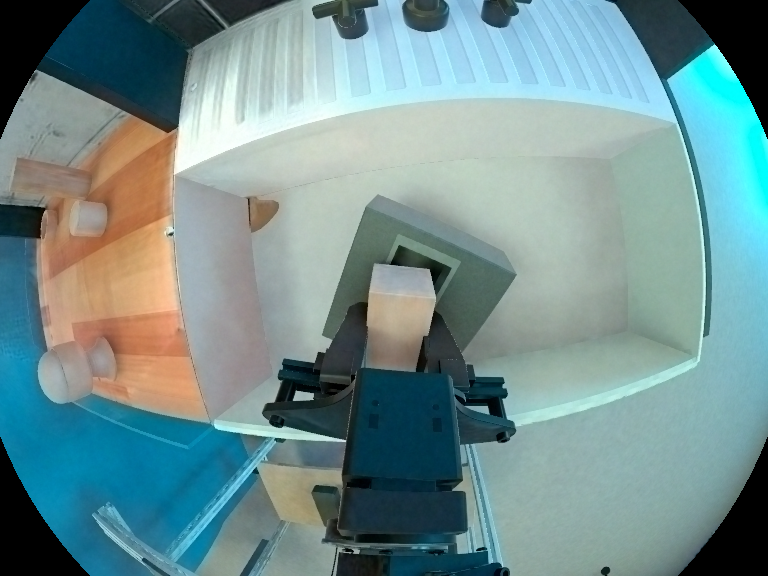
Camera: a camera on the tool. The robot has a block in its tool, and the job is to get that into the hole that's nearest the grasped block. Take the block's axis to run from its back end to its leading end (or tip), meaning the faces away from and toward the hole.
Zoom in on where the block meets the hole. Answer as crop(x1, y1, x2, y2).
crop(310, 190, 520, 400)
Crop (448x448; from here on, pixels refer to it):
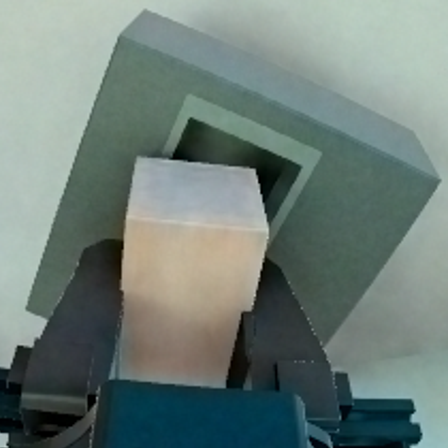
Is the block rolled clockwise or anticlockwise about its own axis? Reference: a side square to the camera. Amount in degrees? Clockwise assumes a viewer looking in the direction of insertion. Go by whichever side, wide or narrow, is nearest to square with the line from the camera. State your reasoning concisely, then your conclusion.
Across its leading end, its midline runs from (128, 258) to (236, 269)
Square to the camera, that would run from (128, 263) to (237, 264)
So it's rolled about 6° clockwise
So: 6 deg clockwise
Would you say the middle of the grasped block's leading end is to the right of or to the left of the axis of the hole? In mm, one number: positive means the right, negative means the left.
-2.7
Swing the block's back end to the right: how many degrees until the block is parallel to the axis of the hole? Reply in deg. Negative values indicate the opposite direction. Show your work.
Leading end at (182, 264)
20 mm back along its center line: (181, 311)
If it were straight, that would be at (172, 311)
The difference has a component of 9.7 px to the right
At about 4.19 px/mm, that's 9.7 / 4.19 = 2.3 mm
Its back end leans asin(2.3 / 20) = 7° that way, so its leading end points to the left
So: -7
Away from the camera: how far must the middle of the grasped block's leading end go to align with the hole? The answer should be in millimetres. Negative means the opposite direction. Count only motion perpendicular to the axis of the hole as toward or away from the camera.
-6.6
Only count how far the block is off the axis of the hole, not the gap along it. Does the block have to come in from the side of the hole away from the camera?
Yes
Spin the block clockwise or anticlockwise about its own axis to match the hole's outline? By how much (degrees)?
16 deg clockwise
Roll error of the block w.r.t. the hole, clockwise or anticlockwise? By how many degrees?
16 deg anticlockwise
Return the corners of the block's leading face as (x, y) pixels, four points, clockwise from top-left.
(136, 155), (255, 167), (219, 351), (121, 342)
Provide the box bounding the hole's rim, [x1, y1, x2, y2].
[109, 116, 303, 336]
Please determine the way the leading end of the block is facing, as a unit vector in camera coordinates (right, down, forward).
[0.04, -0.49, 0.87]
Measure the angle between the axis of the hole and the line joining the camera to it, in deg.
33
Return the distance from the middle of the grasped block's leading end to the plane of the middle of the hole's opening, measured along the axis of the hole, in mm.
3.4
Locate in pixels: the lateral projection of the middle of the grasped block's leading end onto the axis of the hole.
(197, 245)
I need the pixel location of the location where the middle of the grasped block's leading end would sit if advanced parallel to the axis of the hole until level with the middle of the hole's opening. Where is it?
(184, 256)
